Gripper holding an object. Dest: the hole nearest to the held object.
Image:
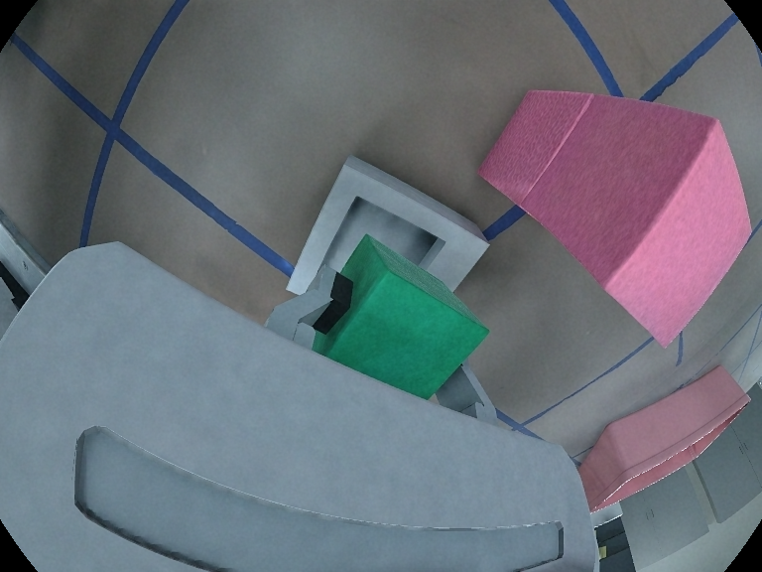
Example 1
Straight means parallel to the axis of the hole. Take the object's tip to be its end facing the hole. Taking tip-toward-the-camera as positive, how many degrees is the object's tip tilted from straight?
-12 degrees

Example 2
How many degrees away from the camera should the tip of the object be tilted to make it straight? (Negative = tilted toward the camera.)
-12°

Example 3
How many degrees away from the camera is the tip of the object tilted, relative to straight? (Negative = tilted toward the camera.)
12°

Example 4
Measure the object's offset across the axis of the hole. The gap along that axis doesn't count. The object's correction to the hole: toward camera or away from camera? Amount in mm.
Toward camera, 10.1 mm.

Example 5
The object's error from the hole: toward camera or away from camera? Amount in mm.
Away from camera, 10.1 mm.

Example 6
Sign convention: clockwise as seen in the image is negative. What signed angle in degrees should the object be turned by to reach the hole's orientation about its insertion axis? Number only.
7

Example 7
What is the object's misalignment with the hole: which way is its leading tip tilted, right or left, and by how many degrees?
Left, 8 degrees
